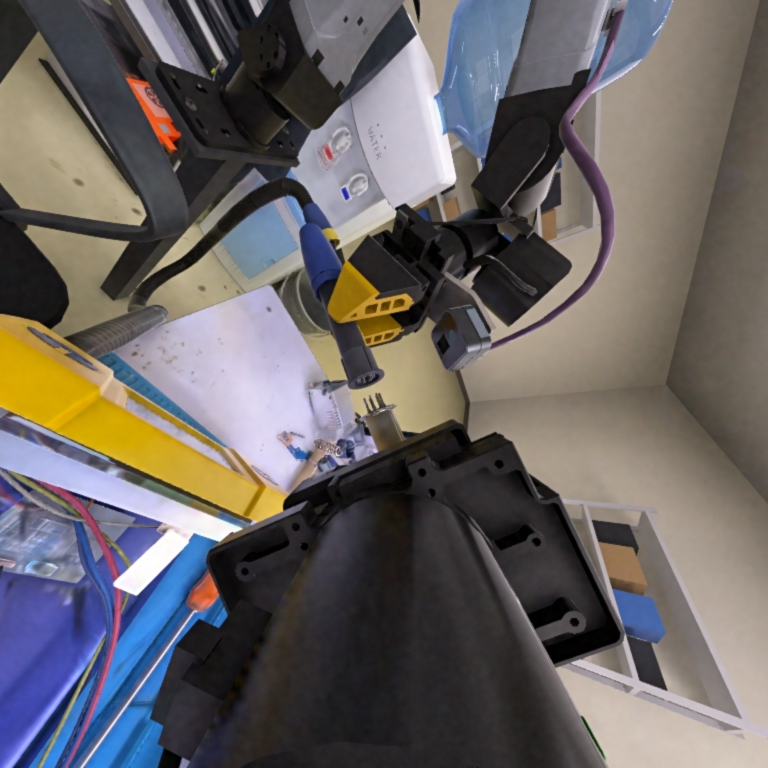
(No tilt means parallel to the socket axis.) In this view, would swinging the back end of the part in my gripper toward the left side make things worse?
No
